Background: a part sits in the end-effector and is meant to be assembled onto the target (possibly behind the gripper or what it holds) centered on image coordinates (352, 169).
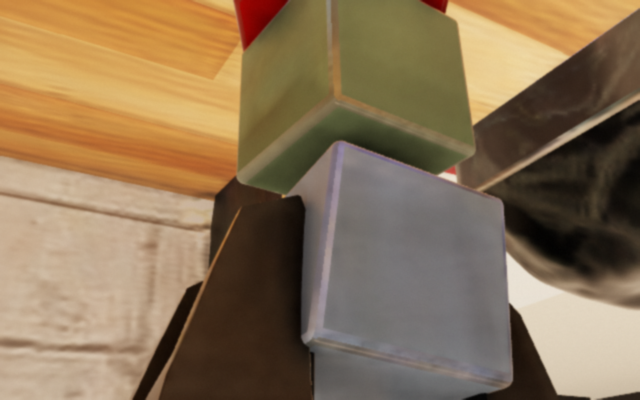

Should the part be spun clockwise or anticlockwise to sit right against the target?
clockwise

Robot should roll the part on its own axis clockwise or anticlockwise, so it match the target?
clockwise

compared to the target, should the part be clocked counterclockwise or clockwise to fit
clockwise

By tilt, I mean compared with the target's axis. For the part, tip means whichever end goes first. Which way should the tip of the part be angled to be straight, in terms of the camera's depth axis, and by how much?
Toward the camera, 7°

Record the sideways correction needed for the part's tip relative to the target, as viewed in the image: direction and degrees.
Left, 4°

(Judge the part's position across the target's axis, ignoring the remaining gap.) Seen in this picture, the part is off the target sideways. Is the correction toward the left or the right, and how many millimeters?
Toward the left, 2.9 mm

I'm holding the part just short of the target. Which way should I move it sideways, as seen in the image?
Left.

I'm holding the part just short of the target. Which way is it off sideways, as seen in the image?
Right.
